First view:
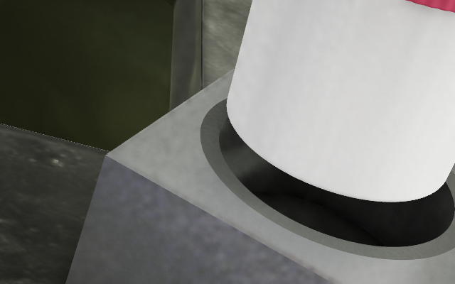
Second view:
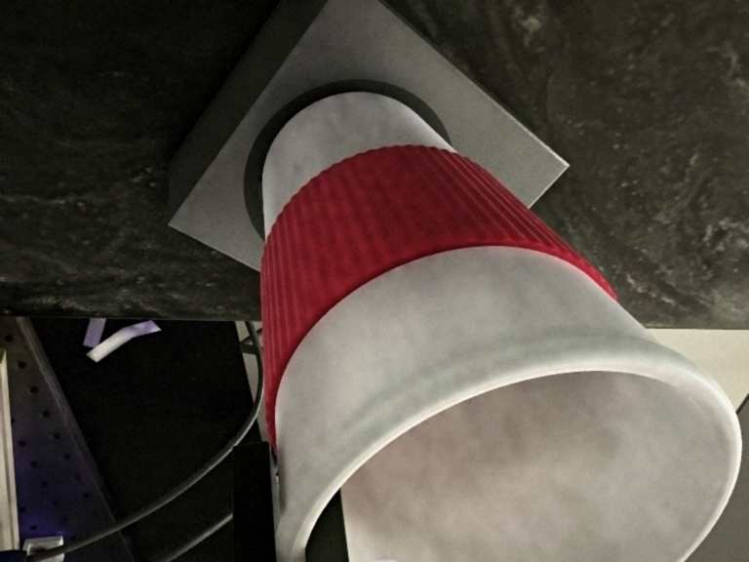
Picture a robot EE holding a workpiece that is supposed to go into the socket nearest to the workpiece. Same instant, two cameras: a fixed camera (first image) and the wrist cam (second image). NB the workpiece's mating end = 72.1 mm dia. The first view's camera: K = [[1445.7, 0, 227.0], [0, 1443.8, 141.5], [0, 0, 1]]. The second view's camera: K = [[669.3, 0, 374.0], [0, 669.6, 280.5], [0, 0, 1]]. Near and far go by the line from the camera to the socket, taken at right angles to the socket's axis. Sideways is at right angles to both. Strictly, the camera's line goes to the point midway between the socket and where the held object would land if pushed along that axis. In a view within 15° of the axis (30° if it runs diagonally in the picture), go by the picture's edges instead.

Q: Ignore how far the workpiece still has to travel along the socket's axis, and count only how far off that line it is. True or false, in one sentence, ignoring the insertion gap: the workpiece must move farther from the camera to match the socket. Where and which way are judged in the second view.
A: True, it must move farther from the camera.

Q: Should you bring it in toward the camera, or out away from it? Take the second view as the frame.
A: Out away from it

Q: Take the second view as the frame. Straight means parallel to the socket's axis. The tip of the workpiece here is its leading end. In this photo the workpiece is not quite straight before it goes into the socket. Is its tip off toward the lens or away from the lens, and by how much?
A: Away from the lens, 2°
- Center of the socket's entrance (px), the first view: x=337, y=169
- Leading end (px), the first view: x=336, y=138
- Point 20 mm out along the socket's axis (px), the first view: x=360, y=112
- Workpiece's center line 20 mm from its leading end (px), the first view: x=358, y=79
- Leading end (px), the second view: x=352, y=179
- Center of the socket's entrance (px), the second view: x=352, y=185
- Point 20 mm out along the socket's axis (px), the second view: x=363, y=210
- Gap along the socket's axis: 7 mm
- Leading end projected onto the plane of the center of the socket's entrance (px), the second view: x=349, y=171
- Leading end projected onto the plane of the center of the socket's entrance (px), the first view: x=328, y=157

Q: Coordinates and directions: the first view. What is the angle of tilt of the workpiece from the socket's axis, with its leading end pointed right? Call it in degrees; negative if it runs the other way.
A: +1

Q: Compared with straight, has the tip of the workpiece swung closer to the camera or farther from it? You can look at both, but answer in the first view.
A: closer

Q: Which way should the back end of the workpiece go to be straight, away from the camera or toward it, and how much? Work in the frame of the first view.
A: Toward the camera, 2 degrees.
